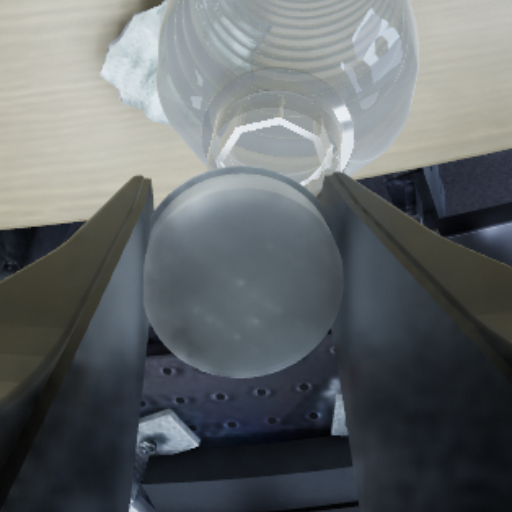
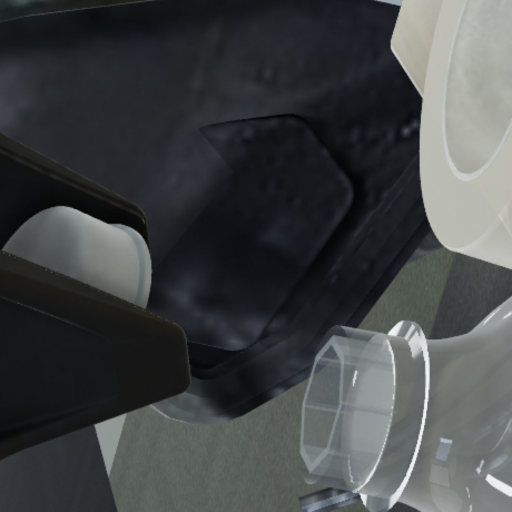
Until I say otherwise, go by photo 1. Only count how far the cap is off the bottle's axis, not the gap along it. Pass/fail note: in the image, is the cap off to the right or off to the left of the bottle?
Off to the left
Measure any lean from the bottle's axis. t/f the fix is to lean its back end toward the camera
false
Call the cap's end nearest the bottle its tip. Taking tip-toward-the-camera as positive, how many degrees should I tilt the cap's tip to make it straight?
23 degrees
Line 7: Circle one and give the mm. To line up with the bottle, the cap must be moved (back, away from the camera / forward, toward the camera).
Back, away from the camera, 7.4 mm
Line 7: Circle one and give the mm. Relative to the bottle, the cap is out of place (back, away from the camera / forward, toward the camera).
Forward, toward the camera, 7.4 mm
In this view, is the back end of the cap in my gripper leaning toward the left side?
No
